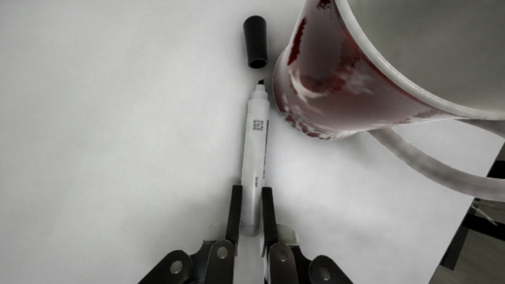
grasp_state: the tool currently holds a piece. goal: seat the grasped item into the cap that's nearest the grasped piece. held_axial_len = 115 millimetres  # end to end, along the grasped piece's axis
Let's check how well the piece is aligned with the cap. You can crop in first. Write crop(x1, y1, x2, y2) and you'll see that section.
crop(220, 30, 320, 130)
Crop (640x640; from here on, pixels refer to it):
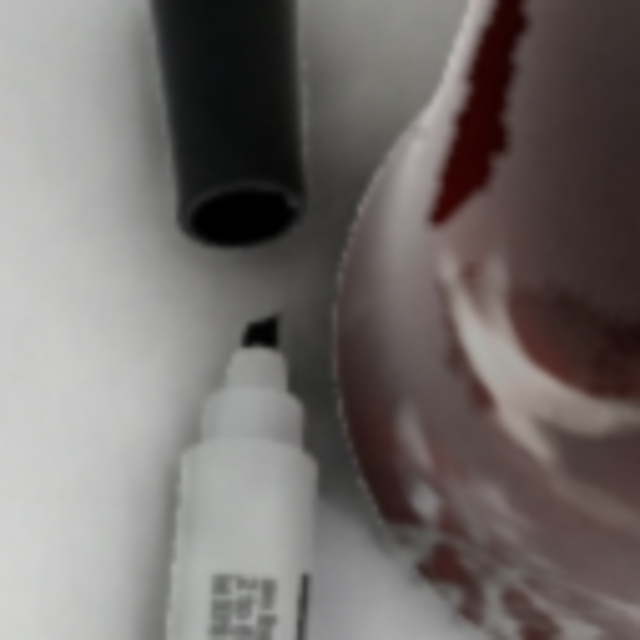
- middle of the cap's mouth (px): (242, 217)
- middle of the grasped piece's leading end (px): (265, 317)
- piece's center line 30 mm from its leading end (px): (247, 547)
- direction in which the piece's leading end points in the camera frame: [0.08, -0.99, 0.13]
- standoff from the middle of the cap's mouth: 12.3 mm
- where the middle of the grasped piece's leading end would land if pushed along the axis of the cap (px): (258, 222)
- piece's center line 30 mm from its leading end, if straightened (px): (284, 553)

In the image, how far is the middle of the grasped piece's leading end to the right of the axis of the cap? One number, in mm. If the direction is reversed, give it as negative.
2.0

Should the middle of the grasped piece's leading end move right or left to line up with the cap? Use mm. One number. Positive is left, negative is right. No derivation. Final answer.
2.0

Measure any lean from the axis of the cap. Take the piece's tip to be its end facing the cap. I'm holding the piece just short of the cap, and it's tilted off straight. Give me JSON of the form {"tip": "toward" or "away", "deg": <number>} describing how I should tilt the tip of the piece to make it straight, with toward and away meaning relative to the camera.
{"tip": "toward", "deg": 6.3}

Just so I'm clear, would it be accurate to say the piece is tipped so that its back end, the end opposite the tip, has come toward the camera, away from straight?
Yes

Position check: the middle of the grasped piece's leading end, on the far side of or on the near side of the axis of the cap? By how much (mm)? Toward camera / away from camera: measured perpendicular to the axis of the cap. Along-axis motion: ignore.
far side, 1.7 mm
